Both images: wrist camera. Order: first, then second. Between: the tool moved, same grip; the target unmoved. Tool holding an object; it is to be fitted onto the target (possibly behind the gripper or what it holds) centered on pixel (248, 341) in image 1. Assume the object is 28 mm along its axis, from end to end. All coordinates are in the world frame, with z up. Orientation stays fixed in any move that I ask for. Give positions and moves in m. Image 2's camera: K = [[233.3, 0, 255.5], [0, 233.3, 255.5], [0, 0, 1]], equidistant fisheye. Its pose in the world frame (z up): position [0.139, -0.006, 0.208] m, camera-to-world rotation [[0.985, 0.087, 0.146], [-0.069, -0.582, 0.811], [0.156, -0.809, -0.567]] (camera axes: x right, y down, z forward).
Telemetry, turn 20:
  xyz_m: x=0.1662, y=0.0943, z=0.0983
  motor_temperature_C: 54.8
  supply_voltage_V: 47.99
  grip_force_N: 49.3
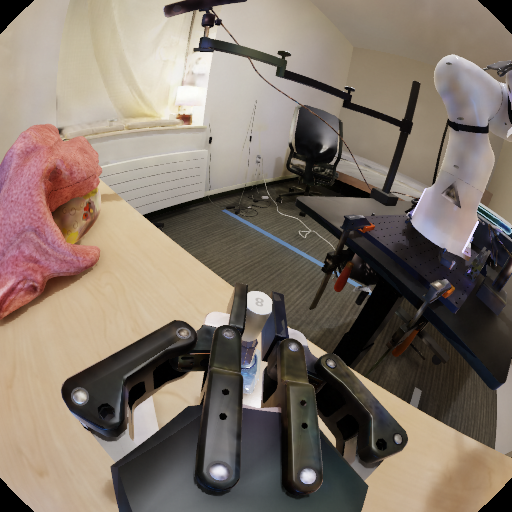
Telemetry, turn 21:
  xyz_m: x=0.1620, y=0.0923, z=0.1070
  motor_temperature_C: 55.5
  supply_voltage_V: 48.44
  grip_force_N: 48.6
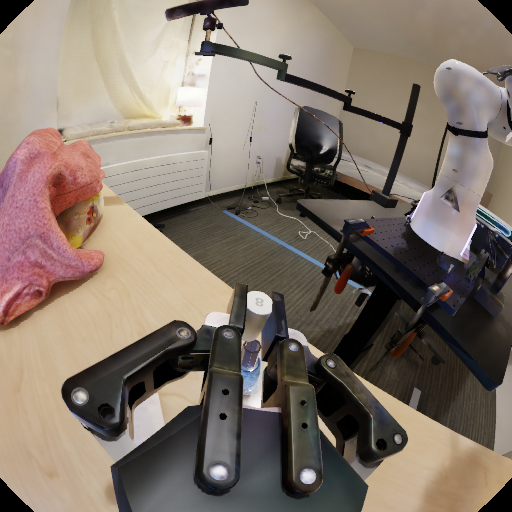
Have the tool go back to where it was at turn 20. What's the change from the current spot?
x=0.0042, y=0.0020, z=-0.0087
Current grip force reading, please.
48.6 N
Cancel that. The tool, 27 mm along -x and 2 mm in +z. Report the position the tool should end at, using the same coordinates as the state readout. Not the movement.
x=0.1350, y=0.0923, z=0.1090
